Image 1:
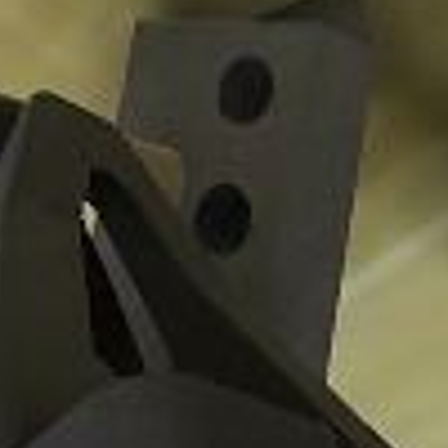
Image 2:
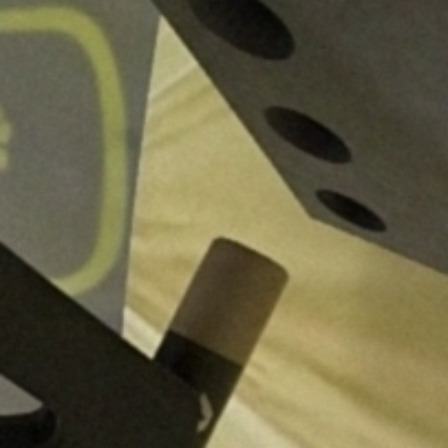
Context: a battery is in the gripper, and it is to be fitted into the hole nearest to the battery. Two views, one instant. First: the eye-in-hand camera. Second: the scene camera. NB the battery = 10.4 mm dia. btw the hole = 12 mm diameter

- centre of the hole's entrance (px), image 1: (221, 219)
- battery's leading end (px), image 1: (162, 183)
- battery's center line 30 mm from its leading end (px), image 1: (15, 136)
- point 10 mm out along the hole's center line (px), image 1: (181, 209)
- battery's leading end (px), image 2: (253, 255)
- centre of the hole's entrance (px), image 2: (307, 135)
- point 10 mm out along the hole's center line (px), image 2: (265, 206)
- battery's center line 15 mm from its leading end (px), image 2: (195, 369)
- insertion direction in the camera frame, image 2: [0.48, -0.87, 0.13]
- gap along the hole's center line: 15 mm
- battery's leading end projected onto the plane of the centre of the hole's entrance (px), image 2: (314, 148)
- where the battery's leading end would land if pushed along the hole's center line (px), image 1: (225, 200)

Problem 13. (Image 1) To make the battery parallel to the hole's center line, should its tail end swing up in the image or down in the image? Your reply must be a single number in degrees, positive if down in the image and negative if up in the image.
1

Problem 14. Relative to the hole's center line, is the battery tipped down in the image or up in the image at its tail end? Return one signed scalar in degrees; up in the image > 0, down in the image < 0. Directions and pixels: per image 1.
1

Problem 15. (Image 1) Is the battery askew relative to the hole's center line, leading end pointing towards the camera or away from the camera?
towards
